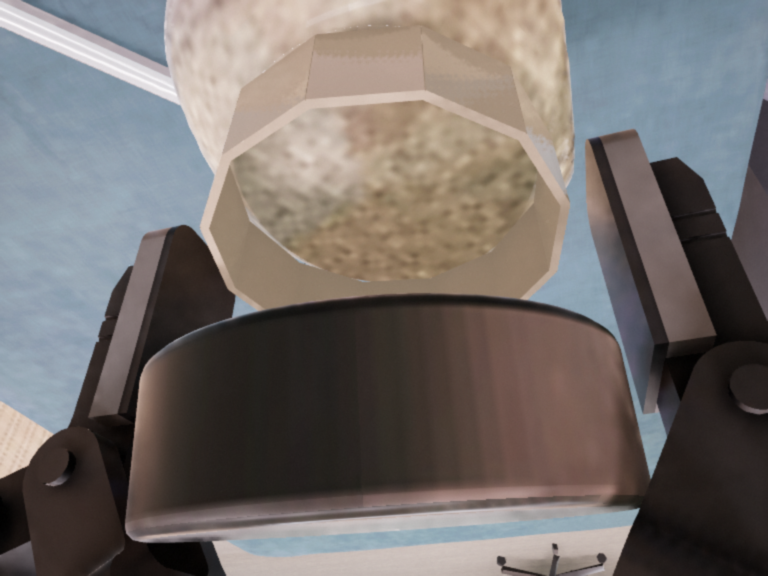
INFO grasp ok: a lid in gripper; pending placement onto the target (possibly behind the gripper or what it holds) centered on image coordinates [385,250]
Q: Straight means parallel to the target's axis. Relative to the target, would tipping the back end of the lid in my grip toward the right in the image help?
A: No

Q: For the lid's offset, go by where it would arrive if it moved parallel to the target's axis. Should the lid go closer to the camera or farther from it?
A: Closer

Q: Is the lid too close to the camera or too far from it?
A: Too far

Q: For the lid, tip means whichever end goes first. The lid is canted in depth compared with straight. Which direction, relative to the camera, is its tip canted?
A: Toward the camera

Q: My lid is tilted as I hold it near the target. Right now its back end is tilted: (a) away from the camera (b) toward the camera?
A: a

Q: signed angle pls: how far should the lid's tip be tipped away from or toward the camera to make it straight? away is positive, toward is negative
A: +17°
